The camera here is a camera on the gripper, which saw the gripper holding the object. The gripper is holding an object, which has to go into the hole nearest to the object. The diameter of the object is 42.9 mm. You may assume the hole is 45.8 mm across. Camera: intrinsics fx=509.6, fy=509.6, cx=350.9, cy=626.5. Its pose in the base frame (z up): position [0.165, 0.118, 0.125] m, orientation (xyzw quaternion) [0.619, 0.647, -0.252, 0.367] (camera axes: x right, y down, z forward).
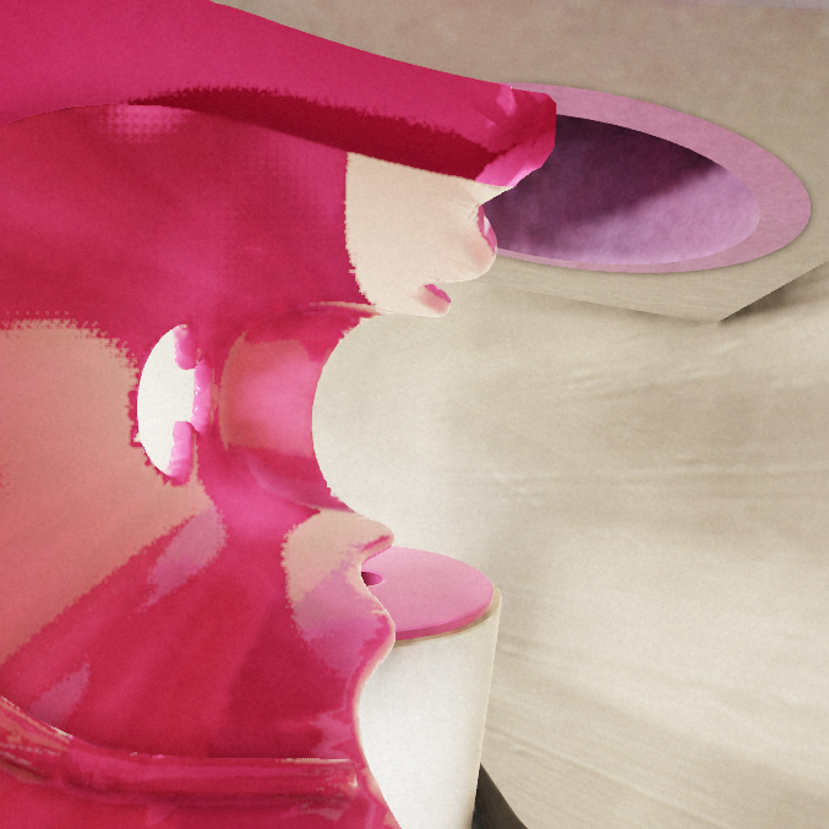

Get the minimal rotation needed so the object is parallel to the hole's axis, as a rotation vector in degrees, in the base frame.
[-3, -7, -9]
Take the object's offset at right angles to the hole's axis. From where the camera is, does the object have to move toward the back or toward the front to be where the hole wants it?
back
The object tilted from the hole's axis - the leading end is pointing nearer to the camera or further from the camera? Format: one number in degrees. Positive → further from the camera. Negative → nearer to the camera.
1
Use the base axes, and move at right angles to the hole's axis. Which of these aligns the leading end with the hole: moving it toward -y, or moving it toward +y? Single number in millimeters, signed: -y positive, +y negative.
-3.3
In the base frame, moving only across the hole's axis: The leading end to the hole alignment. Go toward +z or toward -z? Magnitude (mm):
-z, 13.1 mm
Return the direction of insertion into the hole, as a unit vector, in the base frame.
[-0.93, 0.38, 0.00]
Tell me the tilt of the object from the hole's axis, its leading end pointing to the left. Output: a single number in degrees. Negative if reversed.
11
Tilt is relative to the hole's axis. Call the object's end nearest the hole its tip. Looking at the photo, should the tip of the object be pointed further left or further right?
It should be pointed further right.
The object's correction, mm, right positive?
11.6 mm
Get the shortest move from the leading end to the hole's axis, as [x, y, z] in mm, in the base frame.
[1.3, 3.3, -13.1]
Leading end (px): (359, 577)
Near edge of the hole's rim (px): (591, 119)
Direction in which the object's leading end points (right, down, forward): [0.01, -0.91, -0.41]
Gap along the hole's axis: 49.9 mm
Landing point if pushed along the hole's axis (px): (452, 167)
